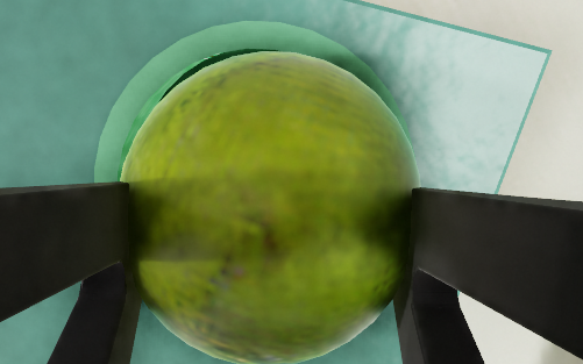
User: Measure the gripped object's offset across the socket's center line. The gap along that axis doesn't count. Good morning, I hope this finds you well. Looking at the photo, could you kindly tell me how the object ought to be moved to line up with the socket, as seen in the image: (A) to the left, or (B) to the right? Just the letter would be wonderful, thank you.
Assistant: A
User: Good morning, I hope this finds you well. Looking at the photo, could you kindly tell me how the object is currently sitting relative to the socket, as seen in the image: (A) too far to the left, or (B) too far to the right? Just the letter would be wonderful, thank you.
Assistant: B
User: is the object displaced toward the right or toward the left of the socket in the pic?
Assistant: toward the right
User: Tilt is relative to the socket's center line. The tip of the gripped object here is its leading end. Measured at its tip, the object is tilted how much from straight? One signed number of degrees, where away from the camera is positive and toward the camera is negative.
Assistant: +3°
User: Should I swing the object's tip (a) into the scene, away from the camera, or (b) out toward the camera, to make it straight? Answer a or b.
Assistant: b
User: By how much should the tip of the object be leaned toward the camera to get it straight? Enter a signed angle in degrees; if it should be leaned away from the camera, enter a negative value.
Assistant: 3°
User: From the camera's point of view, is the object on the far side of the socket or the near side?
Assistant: The near side
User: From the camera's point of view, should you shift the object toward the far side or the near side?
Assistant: The far side
